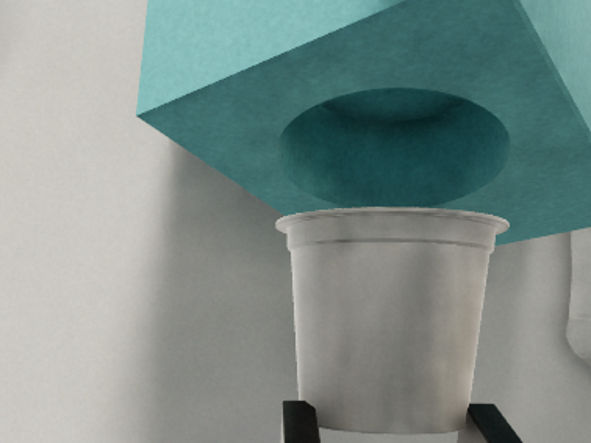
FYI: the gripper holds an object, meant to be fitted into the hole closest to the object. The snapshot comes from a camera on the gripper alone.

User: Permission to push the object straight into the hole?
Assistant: Not yet. Swing the object's tail end 17° nearer to the camera, pivoting on its leading end. Move the object 6.8 mm further from the camera. Then guide it straight in.
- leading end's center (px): (389, 225)
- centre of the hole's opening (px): (390, 158)
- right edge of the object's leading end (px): (507, 225)
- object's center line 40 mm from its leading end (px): (382, 405)
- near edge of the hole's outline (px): (392, 87)
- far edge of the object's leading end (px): (389, 239)
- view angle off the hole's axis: 60°
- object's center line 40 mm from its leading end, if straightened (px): (383, 403)
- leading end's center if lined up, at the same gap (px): (387, 238)
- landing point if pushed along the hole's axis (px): (392, 142)
